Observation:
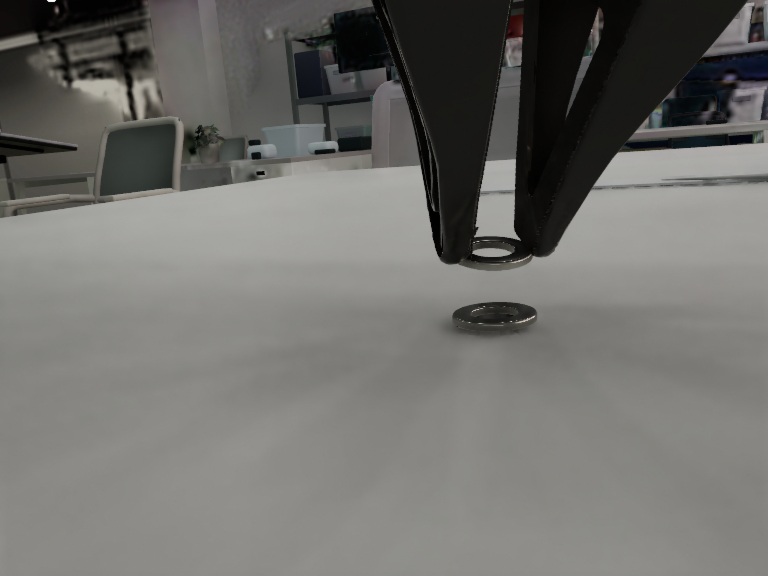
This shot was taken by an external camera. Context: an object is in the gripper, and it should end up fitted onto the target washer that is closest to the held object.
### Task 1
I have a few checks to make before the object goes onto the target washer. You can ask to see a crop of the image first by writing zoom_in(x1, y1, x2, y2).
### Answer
zoom_in(410, 240, 550, 380)
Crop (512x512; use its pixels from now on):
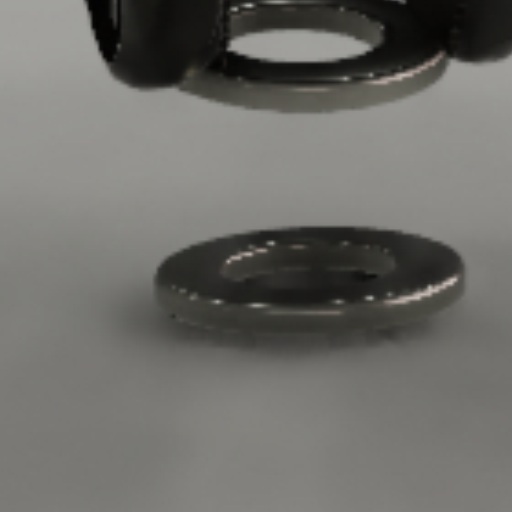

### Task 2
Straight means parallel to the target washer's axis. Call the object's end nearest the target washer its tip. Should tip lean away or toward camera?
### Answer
toward

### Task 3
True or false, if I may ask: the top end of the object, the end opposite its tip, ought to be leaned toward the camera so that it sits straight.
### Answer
False

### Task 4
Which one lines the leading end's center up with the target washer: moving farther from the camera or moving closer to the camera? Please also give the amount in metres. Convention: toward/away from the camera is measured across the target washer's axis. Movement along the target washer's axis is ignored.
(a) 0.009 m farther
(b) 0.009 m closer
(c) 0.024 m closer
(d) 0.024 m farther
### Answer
b

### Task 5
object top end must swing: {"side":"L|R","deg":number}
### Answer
{"side":"L","deg":3.7}

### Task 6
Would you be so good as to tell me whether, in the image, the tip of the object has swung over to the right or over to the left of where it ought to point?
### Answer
It has swung 3.7° over to the left.

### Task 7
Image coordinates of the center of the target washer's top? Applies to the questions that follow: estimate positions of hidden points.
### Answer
(307, 261)

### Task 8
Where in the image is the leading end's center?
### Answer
(297, 58)

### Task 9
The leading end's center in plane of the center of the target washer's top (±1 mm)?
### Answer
No

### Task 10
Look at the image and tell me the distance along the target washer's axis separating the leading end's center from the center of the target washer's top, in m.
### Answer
0.012

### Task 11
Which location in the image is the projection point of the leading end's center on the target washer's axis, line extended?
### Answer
(299, 83)

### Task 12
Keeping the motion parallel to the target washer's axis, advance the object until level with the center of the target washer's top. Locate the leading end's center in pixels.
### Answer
(304, 227)
